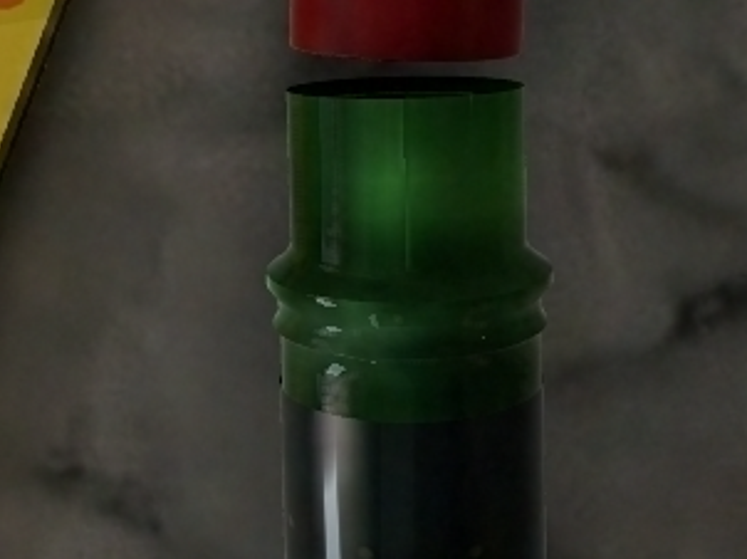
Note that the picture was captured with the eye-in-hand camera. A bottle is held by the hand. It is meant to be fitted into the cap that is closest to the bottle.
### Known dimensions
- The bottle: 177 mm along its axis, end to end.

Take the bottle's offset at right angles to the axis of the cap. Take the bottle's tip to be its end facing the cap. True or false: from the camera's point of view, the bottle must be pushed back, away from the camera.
True

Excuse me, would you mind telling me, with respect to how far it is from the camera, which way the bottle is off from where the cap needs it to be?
Too near the camera

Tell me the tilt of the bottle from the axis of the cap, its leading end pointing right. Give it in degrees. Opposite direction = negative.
-3

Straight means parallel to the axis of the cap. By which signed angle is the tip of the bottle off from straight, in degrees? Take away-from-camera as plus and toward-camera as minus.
+3°

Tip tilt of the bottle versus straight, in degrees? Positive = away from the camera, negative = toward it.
+3°
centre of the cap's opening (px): (405, 47)
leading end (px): (404, 86)
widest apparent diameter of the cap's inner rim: 225 px
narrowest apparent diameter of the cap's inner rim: 25 px
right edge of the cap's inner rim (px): (518, 51)
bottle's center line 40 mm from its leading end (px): (413, 497)
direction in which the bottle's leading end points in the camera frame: [-0.03, -1.00, -0.09]
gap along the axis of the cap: 2.7 mm
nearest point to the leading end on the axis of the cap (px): (404, 73)
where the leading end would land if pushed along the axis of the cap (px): (405, 58)
